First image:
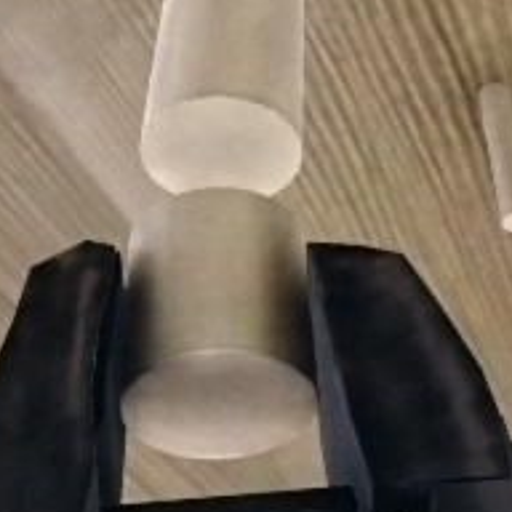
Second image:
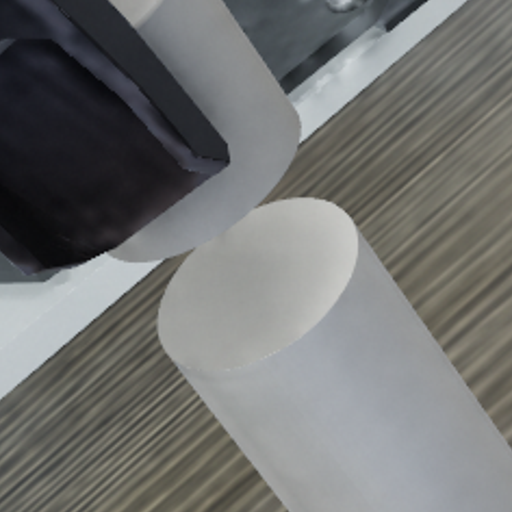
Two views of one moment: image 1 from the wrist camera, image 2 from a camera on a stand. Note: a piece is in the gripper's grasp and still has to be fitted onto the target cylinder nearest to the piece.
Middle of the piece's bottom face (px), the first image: (217, 245)
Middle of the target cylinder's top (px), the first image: (221, 154)
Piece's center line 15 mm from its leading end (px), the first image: (218, 324)
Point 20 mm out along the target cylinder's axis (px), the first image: (214, 247)
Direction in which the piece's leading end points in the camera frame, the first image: [-0.09, -0.63, 0.77]
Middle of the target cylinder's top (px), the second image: (256, 282)
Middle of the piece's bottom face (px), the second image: (197, 177)
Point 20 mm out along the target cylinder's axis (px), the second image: (178, 176)
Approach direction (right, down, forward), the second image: [0.51, 0.66, 0.55]
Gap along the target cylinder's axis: 18.3 mm
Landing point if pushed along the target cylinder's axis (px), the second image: (267, 274)
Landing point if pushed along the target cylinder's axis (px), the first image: (223, 160)
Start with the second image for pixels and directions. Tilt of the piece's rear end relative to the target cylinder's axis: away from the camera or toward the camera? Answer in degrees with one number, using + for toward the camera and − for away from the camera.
-5
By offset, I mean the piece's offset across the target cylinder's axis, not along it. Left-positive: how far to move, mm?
1.8 mm
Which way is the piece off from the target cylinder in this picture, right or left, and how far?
Right, 1.8 mm
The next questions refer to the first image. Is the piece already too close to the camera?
No
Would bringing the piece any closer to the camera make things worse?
No
